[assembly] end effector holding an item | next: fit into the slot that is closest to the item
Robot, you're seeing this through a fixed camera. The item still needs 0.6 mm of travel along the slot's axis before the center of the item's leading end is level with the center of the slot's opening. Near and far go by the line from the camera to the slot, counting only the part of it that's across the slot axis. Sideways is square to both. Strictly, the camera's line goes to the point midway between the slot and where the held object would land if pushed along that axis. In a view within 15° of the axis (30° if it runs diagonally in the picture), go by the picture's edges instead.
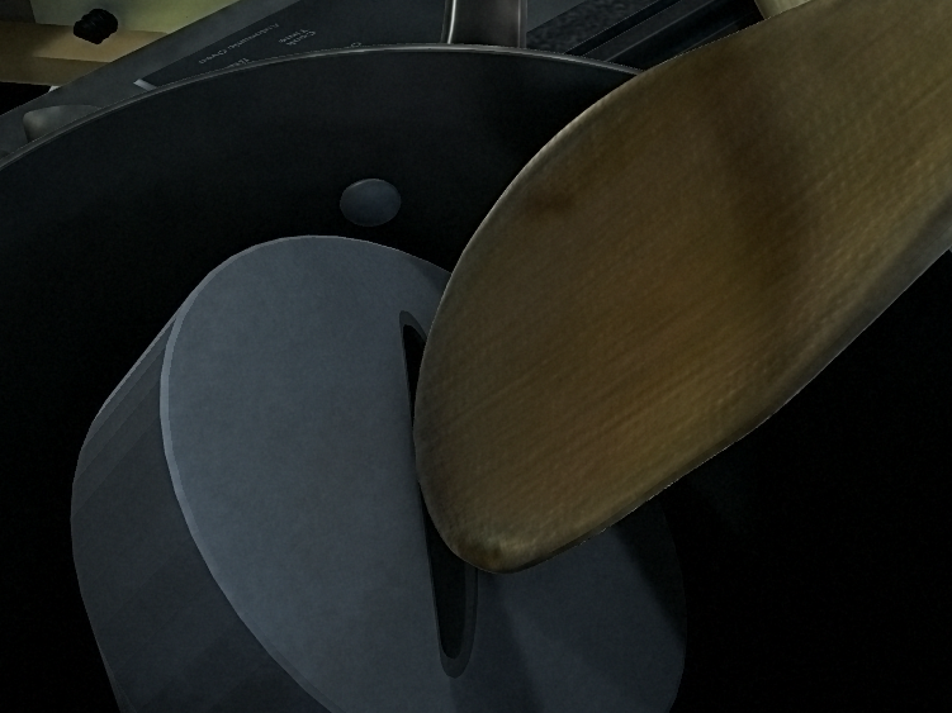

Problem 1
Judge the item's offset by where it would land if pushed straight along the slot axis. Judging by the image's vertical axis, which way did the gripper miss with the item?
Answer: Up
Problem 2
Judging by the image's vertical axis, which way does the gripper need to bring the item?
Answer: Down
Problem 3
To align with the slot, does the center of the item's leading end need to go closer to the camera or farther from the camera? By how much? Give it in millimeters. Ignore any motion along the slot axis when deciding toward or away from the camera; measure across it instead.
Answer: 0 mm
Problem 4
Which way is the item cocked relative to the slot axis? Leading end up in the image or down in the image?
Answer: up
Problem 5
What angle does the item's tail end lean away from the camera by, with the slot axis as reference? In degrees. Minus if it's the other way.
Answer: 1
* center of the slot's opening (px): [444, 482]
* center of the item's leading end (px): [425, 457]
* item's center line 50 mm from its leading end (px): [675, 274]
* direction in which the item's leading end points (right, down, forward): [-0.59, 0.52, 0.62]
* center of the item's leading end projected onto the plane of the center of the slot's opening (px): [423, 459]
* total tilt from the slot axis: 5°
